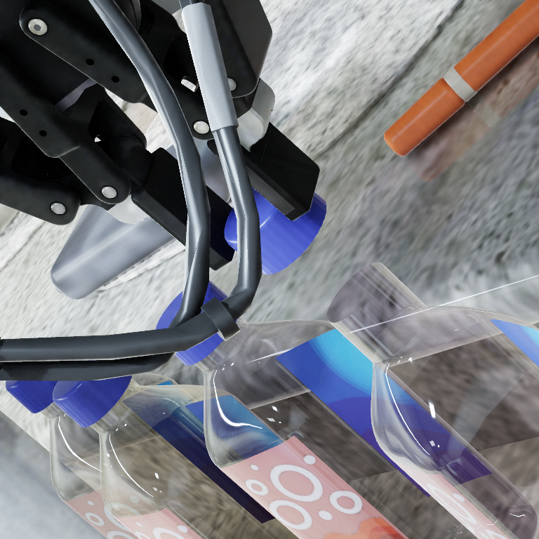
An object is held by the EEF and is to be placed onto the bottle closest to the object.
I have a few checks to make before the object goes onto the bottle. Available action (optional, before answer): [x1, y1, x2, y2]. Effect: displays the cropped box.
[200, 160, 400, 360]
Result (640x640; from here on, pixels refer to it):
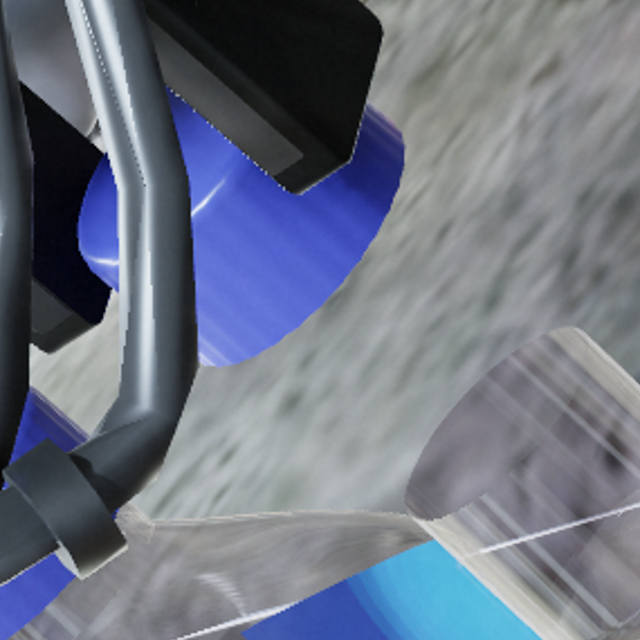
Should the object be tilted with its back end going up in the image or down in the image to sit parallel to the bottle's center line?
Up
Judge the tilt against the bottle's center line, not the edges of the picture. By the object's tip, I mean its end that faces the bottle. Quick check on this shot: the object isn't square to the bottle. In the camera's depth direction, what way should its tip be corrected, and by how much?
Toward the camera, 6°
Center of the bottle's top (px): [497, 422]
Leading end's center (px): [294, 241]
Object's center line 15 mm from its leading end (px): [187, 152]
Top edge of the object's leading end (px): [395, 122]
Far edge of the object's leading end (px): [249, 199]
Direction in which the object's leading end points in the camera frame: [0.71, 0.58, 0.40]
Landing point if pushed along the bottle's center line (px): [492, 428]
